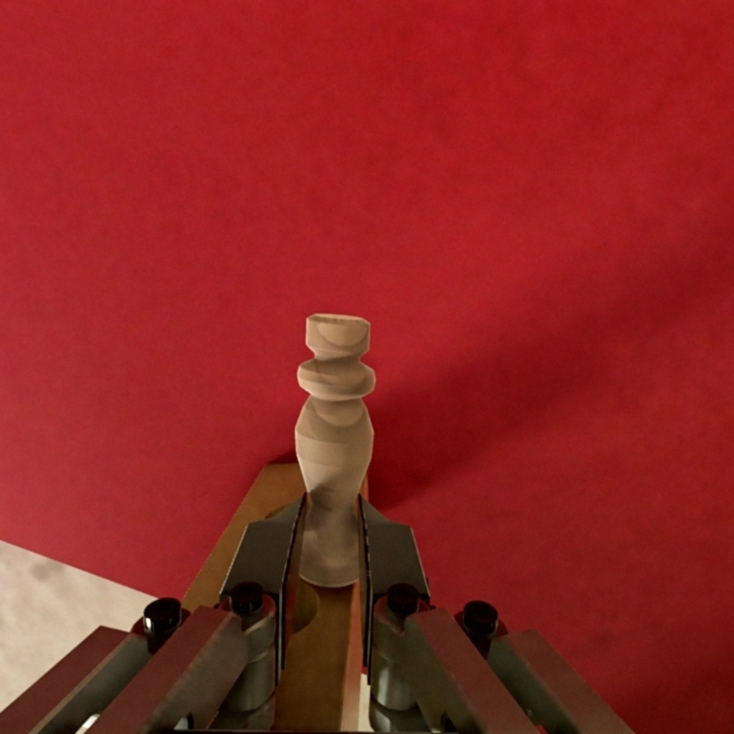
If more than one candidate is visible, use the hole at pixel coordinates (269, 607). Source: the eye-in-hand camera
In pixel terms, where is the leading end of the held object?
[329, 568]

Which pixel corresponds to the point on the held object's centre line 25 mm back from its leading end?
[336, 492]

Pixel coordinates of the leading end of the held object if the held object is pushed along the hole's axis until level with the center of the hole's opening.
[331, 586]

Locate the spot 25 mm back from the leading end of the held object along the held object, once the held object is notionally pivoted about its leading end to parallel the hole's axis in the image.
[323, 492]

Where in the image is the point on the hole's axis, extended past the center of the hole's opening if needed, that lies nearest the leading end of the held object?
[267, 588]

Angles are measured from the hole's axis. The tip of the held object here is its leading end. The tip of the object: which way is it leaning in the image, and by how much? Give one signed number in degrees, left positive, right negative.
8°

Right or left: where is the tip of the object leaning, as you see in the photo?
left

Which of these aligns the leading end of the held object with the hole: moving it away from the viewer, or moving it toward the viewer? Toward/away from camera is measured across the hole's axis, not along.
toward

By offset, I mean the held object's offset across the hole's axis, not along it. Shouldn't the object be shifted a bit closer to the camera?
Yes

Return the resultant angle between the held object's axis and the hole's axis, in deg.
8°
